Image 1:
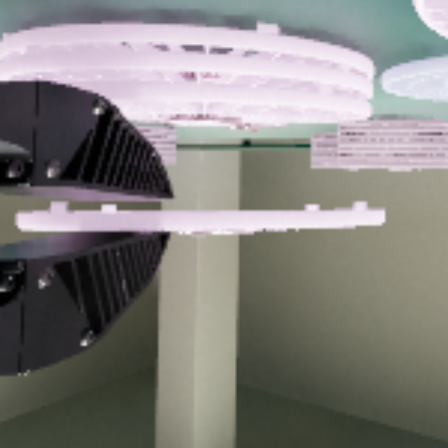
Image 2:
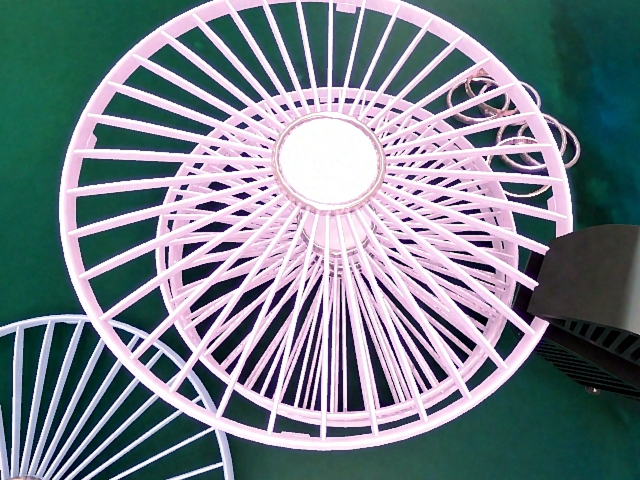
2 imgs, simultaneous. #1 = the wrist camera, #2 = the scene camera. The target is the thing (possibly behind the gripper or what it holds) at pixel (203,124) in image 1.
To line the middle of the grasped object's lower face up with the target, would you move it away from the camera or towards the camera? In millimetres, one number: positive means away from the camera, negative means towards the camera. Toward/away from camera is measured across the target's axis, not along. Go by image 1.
-0.1
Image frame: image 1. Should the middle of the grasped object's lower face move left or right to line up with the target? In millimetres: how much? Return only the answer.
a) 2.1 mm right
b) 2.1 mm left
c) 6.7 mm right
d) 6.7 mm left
d
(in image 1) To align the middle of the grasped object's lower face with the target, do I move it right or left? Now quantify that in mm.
Left, 6.7 mm
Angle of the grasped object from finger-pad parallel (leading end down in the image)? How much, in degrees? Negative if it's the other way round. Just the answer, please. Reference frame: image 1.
-89
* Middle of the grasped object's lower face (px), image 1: x=218, y=203
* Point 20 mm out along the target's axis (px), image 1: x=202, y=172
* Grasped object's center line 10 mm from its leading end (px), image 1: x=217, y=228
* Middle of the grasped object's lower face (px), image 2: x=325, y=179
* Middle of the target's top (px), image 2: x=337, y=216
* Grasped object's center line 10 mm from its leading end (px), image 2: x=328, y=162
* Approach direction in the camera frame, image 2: [-0.01, 0.39, 0.92]
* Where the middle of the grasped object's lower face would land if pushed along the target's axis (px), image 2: x=323, y=226
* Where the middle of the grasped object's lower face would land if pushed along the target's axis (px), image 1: x=219, y=124
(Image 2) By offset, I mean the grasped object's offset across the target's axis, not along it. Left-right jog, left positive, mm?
-4.9 mm
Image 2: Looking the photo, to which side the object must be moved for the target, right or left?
Right
